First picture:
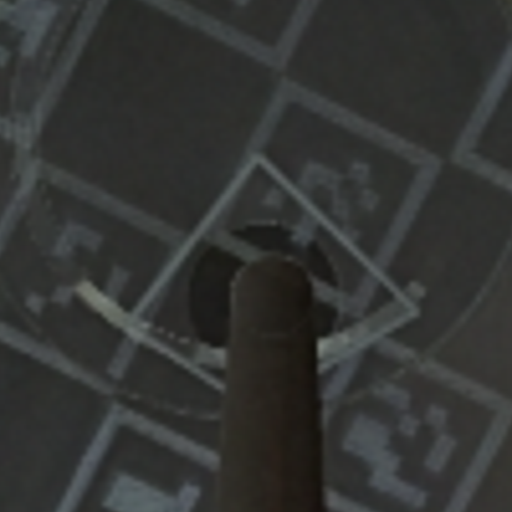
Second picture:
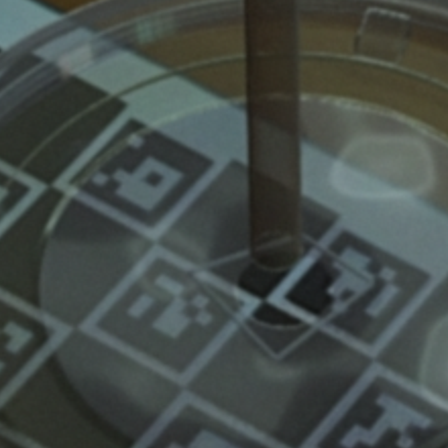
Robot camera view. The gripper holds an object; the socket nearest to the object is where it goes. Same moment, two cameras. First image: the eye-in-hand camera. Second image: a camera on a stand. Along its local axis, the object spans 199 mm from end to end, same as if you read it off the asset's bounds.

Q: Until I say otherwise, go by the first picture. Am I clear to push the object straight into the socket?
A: Yes. It's lined up and straight, so push it straight in.
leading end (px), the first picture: [273, 295]
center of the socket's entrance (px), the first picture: [278, 285]
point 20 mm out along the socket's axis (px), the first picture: [275, 332]
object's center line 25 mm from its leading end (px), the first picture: [272, 367]
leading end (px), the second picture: [276, 252]
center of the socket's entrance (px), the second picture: [274, 291]
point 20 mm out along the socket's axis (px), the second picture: [273, 176]
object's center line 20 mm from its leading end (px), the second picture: [273, 131]
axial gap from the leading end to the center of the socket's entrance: 7.5 mm
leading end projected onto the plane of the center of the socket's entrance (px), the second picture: [276, 294]
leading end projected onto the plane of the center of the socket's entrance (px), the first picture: [274, 279]
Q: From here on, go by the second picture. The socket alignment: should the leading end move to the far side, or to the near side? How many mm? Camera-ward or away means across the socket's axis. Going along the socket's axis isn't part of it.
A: far side, 0.5 mm
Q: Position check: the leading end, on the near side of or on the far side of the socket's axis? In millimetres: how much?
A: near side, 0.5 mm
